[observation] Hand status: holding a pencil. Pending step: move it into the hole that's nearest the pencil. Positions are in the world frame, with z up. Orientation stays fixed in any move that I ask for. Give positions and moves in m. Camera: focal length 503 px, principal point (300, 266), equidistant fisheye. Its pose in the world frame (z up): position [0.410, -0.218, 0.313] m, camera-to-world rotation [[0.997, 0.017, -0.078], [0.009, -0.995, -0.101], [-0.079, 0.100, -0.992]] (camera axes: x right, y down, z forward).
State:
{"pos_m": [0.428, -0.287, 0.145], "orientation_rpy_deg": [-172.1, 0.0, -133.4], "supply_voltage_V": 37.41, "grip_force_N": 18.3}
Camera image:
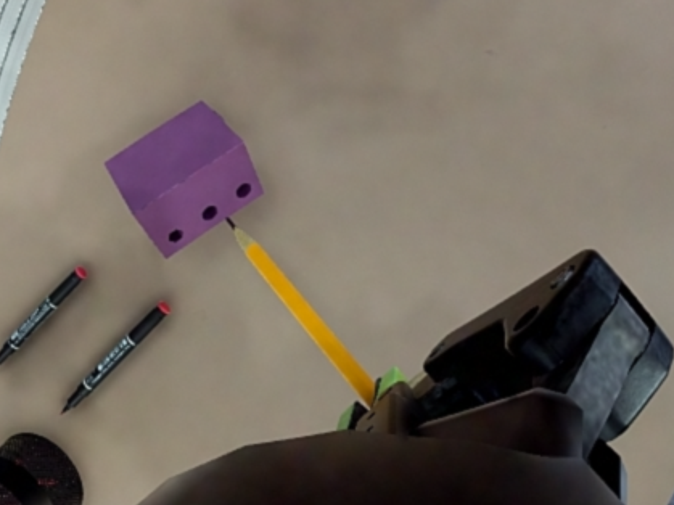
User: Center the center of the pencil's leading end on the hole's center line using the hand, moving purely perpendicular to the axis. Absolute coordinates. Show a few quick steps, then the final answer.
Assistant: Now at [0.428, -0.287, 0.145]
Move by [-0.003, -0.004, 0.000]
x: 0.428 - 0.003 = 0.425
y: -0.287 - 0.004 = -0.291
z: 0.145 + 0.000 = 0.145
Answer: [0.425, -0.291, 0.145]

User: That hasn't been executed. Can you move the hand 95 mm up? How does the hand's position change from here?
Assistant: [0.000, 0.000, 0.095]
